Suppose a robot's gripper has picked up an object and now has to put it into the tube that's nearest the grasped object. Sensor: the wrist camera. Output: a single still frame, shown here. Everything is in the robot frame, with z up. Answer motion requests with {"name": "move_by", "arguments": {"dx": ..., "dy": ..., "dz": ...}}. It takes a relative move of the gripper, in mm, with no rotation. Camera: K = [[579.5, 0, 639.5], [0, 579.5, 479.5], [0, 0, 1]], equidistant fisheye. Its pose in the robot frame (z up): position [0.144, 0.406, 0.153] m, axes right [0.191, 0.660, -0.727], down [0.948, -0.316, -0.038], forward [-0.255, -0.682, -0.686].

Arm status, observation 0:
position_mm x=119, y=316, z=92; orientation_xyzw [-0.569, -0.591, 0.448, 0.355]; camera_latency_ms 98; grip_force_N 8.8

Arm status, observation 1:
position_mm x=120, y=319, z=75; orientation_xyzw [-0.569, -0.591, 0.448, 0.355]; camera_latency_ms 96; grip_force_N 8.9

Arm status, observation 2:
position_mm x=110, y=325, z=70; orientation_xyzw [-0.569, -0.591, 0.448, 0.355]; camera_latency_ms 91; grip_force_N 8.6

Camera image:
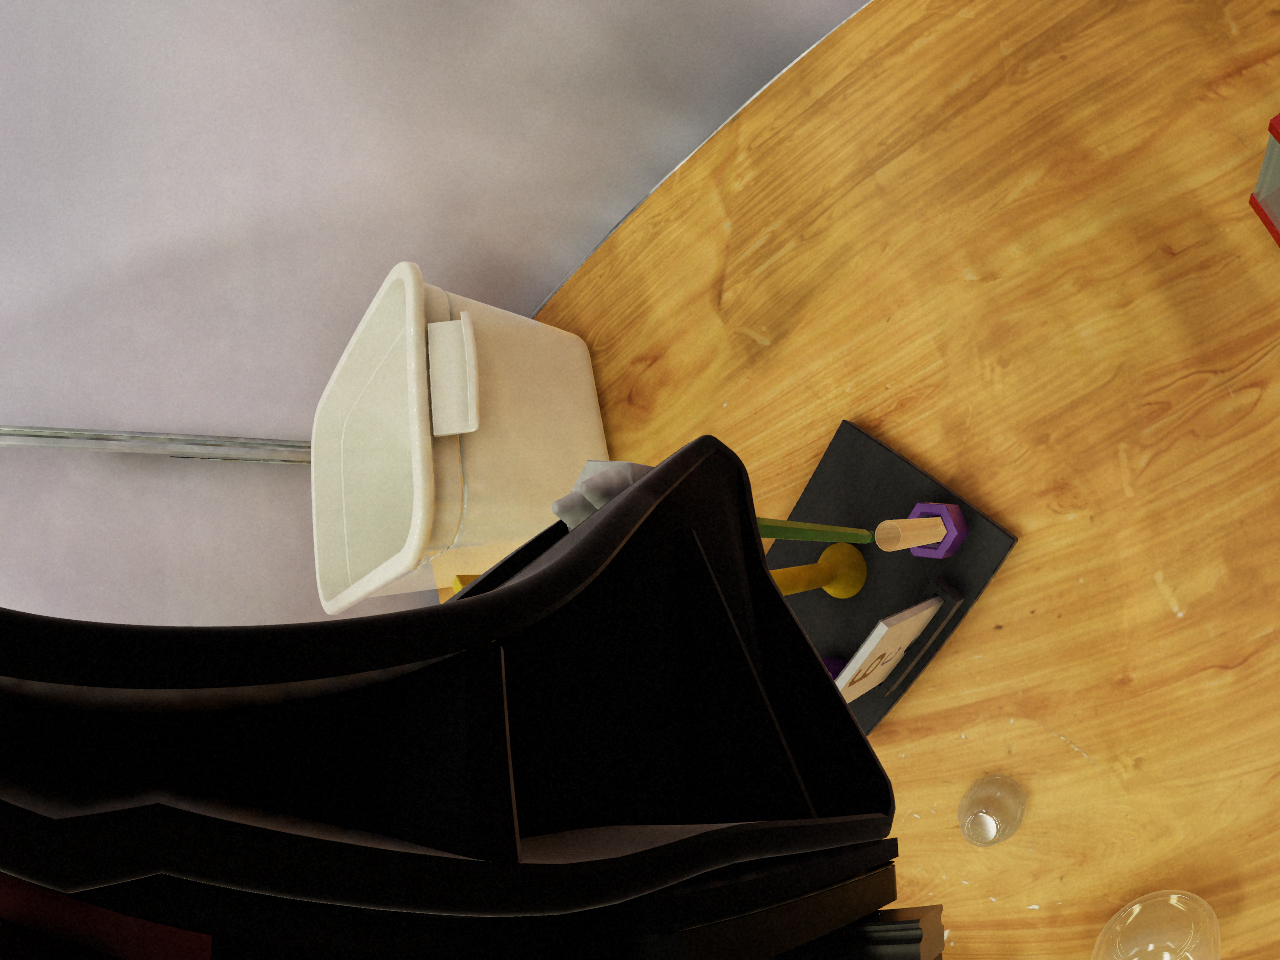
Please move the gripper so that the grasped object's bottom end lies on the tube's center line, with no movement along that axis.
{"name": "move_by", "arguments": {"dx": 1, "dy": 2, "dz": 0}}
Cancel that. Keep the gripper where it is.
{"name": "move_by", "arguments": {"dx": 0, "dy": 0, "dz": 0}}
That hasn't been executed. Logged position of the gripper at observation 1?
x=120, y=319, z=75
